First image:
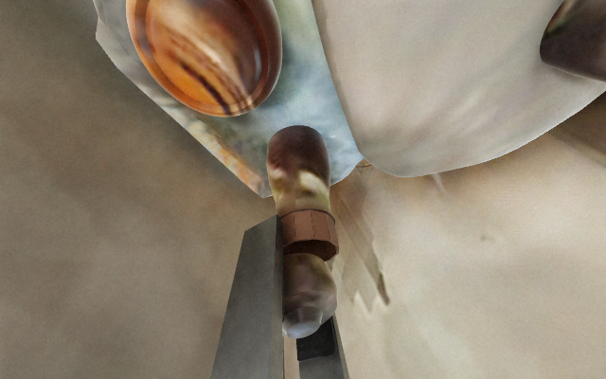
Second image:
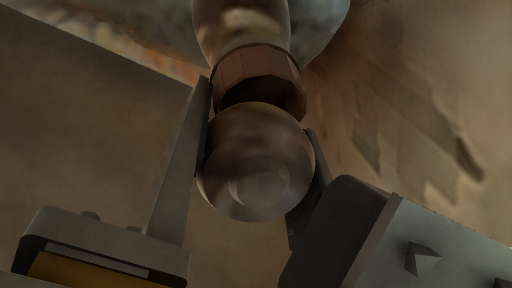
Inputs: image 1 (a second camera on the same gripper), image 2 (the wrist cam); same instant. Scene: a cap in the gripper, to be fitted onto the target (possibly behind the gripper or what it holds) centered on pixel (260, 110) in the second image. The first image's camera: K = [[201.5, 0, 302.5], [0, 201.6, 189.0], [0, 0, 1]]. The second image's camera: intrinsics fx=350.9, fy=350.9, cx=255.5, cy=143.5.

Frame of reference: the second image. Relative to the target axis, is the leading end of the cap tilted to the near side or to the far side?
Far side
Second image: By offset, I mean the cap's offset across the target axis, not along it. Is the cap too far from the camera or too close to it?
Too far from the camera, by 9.9 mm.
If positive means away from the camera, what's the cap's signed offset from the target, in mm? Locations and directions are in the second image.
+9.9 mm
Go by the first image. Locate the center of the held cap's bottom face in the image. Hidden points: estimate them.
[292, 278]
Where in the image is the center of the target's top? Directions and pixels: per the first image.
[307, 253]
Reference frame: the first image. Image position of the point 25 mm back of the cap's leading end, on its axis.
[302, 326]
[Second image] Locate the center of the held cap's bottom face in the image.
[251, 150]
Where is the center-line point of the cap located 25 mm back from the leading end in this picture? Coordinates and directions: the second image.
[260, 187]
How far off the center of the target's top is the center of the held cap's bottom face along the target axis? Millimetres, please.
10.7 mm
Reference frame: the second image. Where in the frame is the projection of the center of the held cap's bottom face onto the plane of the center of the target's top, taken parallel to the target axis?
[248, 131]
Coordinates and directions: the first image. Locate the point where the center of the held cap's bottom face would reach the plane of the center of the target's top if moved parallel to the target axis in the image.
[291, 260]
